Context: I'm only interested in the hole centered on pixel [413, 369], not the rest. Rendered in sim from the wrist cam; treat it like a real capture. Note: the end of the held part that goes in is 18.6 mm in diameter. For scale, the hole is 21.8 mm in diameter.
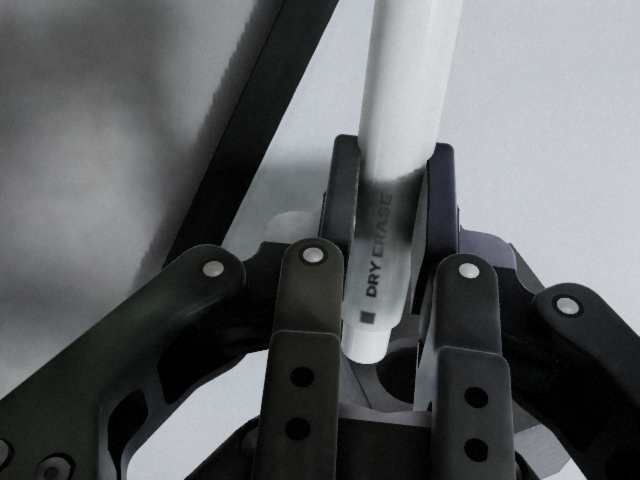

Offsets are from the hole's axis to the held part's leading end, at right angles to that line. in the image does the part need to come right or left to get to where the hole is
right

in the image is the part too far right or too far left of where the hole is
too far left

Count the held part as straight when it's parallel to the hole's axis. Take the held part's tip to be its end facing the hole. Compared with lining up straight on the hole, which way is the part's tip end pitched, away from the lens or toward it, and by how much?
Toward the lens, 17°
